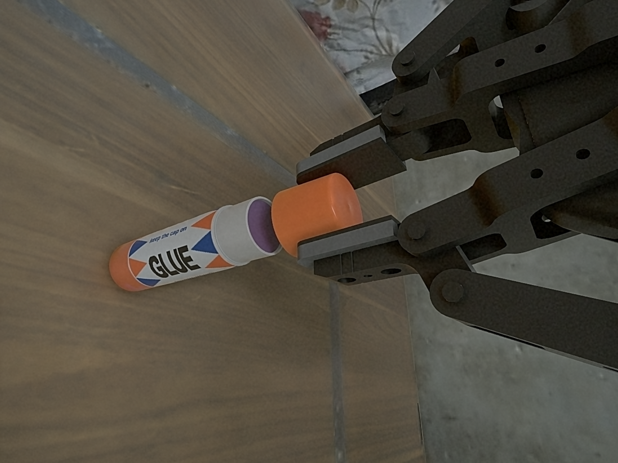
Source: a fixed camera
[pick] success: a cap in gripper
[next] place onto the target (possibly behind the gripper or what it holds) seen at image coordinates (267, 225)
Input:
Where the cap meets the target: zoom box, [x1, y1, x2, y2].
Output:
[210, 140, 390, 320]
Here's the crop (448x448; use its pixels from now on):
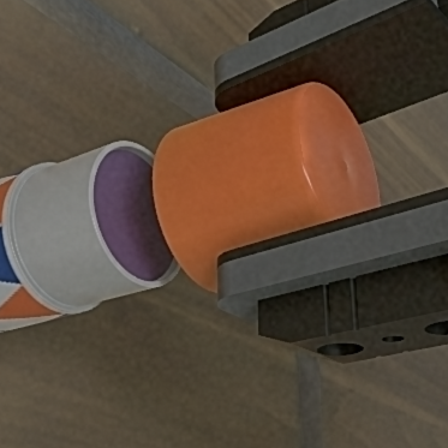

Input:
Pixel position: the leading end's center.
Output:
[204, 209]

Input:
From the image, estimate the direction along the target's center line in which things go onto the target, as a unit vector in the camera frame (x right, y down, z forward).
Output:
[-0.83, 0.23, 0.51]

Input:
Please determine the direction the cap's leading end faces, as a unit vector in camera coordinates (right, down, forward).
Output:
[-0.84, 0.24, 0.48]

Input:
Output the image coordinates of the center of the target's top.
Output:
[142, 213]

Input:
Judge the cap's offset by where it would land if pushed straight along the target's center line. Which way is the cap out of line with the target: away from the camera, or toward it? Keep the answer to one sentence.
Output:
It is out of line away from the camera.

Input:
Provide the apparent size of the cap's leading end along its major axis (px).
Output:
171

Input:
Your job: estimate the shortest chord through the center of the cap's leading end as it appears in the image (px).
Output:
88

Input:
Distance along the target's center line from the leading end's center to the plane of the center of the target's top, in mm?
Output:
11 mm

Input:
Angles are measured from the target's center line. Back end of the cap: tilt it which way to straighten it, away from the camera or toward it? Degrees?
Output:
Toward the camera, 2°

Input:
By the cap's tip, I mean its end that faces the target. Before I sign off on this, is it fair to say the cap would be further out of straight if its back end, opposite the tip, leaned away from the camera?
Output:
Yes

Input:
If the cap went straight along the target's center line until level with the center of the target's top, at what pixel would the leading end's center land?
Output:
[149, 226]
